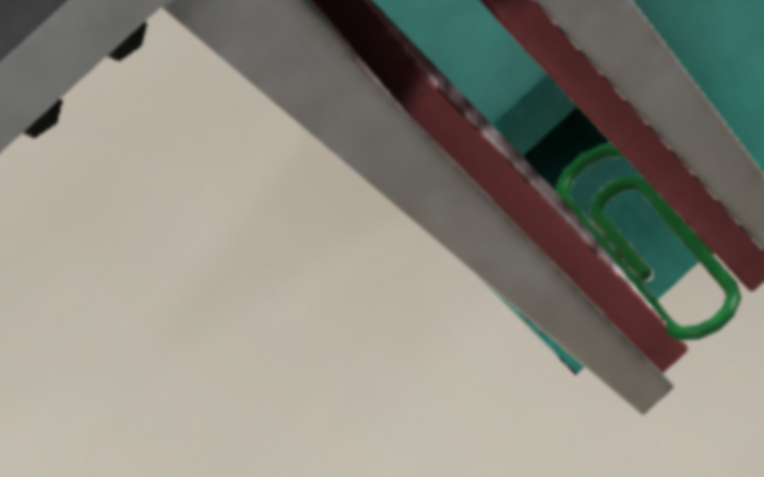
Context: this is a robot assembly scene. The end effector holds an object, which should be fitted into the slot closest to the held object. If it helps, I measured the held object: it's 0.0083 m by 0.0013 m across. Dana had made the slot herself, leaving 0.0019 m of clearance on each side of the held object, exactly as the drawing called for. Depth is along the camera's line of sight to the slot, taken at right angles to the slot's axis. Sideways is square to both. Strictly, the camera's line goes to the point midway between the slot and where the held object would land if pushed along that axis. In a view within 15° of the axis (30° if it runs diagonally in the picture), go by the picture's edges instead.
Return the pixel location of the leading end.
[581, 157]
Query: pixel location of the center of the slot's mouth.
[552, 161]
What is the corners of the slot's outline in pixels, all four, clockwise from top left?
[484, 192], [587, 96], [619, 130], [516, 225]
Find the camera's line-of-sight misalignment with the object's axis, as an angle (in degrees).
36
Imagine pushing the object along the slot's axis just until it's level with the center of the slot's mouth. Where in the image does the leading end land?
[570, 144]
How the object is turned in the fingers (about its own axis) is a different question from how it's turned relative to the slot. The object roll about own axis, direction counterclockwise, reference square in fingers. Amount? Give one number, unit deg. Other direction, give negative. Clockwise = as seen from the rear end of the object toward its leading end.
-10
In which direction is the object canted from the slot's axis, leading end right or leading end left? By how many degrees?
1 degree right
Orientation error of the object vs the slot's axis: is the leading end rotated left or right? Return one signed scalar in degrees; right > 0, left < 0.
1
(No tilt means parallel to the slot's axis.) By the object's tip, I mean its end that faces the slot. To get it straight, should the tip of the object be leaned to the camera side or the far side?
Lean it 2° to the camera side.
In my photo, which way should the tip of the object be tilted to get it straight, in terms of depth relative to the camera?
Toward the camera
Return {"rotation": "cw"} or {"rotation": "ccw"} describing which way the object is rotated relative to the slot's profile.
{"rotation": "cw"}
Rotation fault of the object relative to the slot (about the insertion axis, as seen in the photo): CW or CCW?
CW
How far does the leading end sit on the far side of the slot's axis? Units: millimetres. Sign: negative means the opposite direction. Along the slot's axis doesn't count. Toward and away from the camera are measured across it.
-0.1
